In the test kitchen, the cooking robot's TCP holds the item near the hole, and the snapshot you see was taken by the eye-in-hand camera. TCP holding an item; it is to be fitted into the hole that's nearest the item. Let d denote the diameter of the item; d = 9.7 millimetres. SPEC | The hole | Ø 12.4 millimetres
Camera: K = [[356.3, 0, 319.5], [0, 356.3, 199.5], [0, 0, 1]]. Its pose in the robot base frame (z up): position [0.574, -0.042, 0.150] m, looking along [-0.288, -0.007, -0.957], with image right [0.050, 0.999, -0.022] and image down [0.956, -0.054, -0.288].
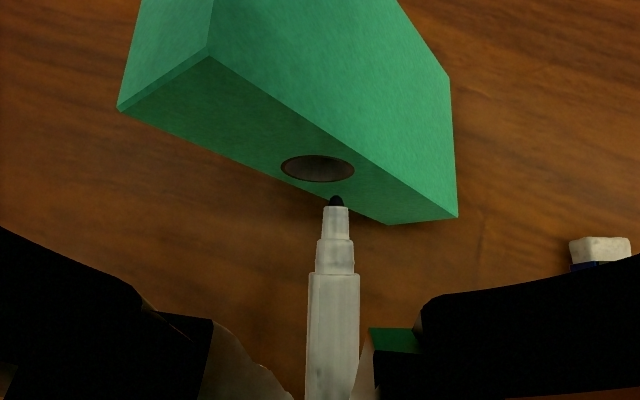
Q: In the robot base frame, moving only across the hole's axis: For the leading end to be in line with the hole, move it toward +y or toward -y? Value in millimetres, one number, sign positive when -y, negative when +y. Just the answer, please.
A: +3.7
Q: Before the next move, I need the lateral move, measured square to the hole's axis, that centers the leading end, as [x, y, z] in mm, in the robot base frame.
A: [-0.4, -3.7, 3.3]
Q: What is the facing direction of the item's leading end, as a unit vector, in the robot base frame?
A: [-0.99, 0.08, 0.14]
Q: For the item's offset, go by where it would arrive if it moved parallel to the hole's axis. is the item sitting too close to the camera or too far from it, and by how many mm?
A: too far from the camera, 3.3 mm
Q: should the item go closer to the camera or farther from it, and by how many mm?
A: closer to the camera, 3.3 mm
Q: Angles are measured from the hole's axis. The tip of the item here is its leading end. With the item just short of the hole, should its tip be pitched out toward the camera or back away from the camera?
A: Back away from the camera
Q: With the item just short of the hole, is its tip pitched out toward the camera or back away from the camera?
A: Out toward the camera
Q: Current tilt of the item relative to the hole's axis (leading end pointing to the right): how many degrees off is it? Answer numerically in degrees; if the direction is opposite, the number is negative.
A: -1
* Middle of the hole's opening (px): [317, 170]
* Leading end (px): [336, 195]
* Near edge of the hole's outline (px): [317, 157]
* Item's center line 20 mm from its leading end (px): [333, 300]
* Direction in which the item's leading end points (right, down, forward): [0.03, -0.99, 0.15]
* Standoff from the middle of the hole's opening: 3.9 mm
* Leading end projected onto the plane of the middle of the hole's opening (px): [336, 176]
